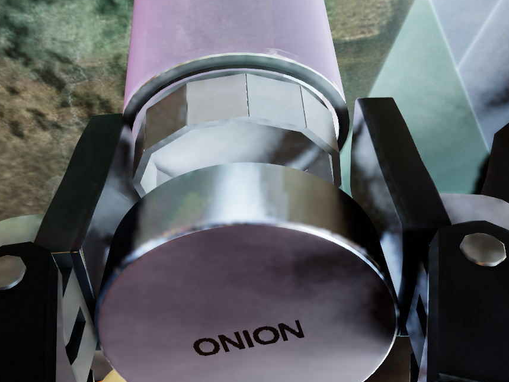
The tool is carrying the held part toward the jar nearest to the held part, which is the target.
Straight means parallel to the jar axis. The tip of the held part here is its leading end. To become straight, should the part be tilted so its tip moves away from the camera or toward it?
It should be tilted so its tip moves toward the camera.
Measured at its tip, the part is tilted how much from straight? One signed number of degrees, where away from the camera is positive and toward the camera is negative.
+19°
